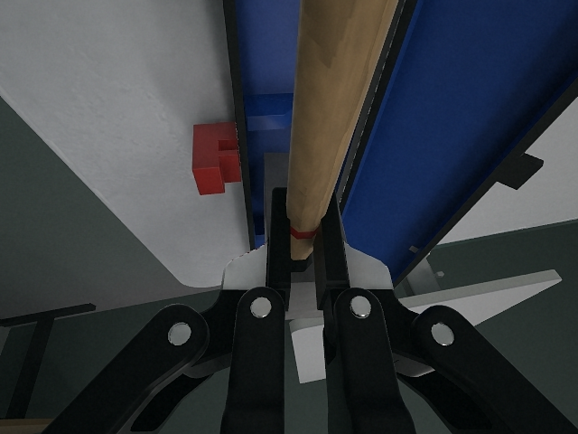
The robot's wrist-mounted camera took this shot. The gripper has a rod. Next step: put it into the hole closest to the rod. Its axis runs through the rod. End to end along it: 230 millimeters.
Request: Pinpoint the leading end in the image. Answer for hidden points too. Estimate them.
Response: (297, 246)
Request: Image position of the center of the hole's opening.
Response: (295, 257)
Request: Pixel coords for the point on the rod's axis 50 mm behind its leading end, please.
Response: (311, 178)
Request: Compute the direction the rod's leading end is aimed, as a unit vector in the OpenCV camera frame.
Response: [-0.04, 0.46, 0.89]
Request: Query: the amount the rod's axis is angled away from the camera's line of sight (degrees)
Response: 21°
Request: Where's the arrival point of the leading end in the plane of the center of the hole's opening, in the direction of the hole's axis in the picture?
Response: (295, 257)
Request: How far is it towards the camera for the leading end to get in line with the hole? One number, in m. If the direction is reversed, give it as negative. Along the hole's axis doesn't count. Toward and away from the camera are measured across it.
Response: -0.0001
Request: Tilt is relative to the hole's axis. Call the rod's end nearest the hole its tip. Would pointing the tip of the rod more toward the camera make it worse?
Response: No
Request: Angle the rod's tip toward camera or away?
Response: toward
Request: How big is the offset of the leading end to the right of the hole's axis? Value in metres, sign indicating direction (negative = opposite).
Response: +0.0002
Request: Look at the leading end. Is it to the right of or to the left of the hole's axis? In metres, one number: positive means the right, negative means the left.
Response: +0.0002
